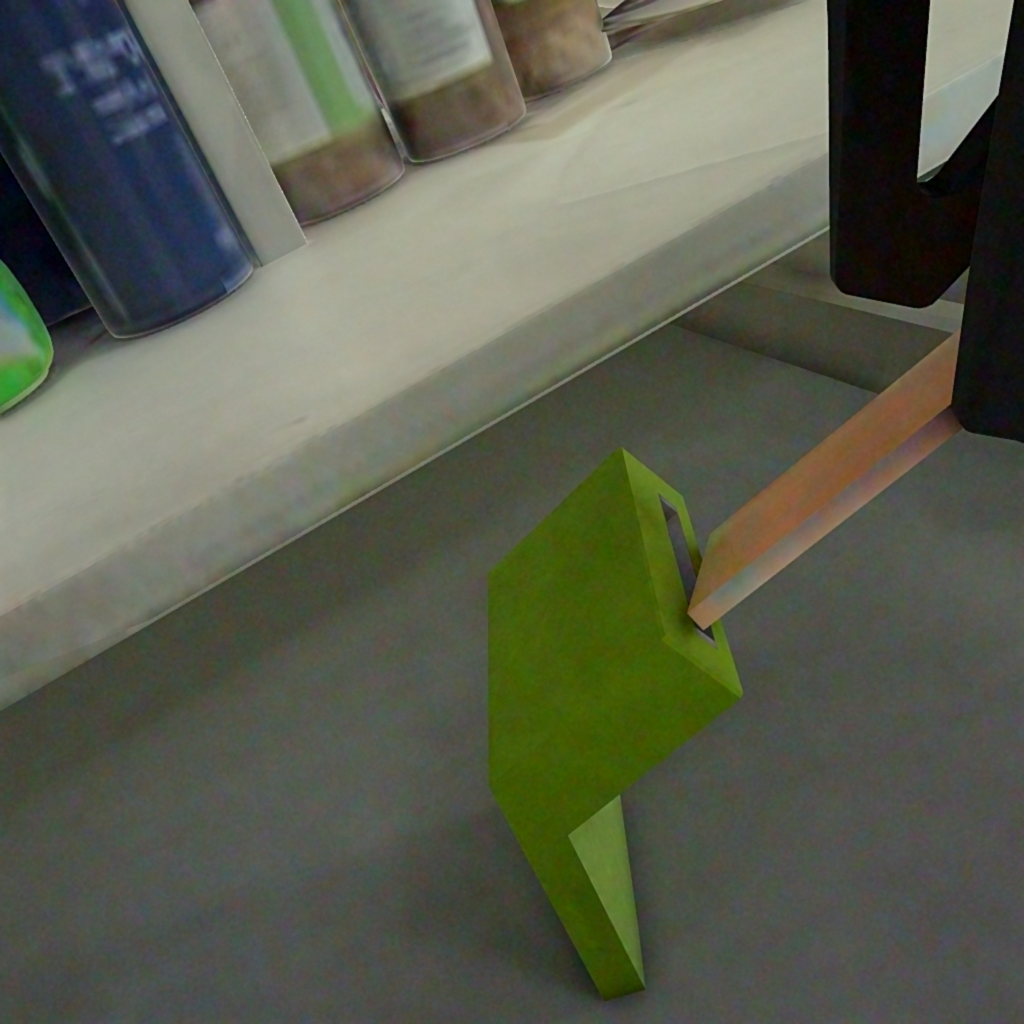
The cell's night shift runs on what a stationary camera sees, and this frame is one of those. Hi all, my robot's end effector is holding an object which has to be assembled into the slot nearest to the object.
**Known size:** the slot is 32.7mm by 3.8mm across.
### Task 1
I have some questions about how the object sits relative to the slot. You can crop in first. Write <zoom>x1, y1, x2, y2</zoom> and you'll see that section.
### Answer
<zoom>484, 270, 1024, 810</zoom>
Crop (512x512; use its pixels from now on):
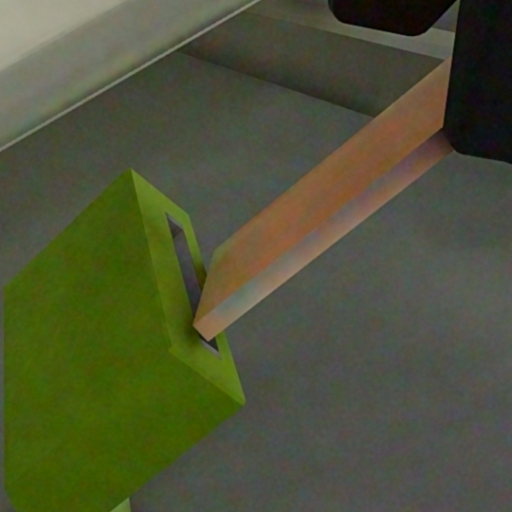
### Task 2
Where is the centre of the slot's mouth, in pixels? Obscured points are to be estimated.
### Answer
(190, 278)
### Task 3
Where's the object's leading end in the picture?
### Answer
(210, 292)
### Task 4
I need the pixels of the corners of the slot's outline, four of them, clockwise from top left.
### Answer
(167, 217), (183, 229), (218, 352), (199, 338)
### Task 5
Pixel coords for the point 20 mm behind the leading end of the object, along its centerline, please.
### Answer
(318, 205)
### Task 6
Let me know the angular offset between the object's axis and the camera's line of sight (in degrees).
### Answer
73 deg
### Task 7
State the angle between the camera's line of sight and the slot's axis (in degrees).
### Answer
73 deg
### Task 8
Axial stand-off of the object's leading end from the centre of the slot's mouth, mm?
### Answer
2.1 mm
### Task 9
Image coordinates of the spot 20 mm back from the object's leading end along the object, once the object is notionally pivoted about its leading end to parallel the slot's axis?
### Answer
(314, 202)
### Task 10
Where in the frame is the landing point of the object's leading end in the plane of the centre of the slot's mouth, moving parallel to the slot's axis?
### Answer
(199, 301)
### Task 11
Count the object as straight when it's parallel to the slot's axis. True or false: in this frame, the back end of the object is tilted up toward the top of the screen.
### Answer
False
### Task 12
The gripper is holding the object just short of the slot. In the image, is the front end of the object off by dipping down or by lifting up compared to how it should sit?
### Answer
up
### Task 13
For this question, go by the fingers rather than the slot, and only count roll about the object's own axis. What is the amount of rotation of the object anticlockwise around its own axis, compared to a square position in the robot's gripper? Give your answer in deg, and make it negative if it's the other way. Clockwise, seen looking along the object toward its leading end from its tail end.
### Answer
-28
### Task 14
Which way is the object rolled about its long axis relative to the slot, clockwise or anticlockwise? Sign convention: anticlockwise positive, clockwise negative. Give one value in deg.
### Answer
-21
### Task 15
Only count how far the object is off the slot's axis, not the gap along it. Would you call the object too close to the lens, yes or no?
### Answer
Yes
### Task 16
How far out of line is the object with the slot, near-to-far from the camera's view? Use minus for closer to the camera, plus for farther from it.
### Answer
-3.9 mm
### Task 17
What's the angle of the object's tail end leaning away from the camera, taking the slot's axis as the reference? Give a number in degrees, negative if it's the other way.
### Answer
0
